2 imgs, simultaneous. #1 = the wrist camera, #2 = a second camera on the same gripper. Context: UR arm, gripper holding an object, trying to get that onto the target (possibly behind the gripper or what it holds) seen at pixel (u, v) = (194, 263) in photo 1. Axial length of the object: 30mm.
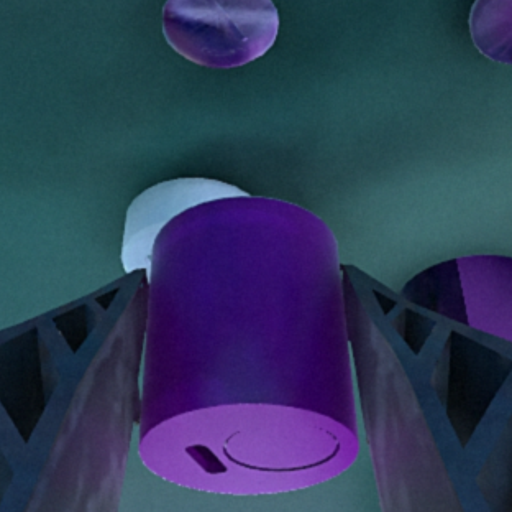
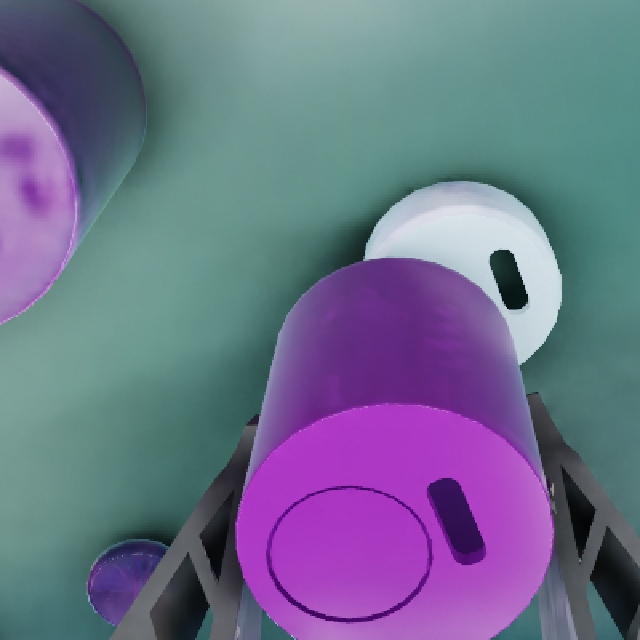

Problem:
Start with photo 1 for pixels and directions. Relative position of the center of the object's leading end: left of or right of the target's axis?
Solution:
right
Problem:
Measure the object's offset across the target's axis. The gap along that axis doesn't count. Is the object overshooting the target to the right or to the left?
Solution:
right
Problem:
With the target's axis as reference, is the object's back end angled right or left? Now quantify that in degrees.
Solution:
right, 1.5 degrees
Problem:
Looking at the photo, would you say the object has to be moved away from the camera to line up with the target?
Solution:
Yes
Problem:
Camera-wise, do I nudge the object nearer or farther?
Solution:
farther
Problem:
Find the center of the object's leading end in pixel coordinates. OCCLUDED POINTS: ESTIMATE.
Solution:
(244, 253)
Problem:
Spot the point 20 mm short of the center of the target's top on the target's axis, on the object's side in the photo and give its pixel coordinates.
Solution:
(187, 381)
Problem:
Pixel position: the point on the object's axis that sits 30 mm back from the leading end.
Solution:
(248, 453)
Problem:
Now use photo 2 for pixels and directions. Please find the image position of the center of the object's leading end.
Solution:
(395, 366)
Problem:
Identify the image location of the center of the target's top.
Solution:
(462, 297)
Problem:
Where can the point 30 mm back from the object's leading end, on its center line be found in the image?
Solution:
(395, 541)
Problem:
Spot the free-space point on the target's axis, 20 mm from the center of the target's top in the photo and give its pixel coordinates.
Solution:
(480, 390)
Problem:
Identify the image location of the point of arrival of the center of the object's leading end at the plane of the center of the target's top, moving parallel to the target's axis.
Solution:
(394, 353)
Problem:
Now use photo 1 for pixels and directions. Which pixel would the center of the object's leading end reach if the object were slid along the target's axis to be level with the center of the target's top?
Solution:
(245, 237)
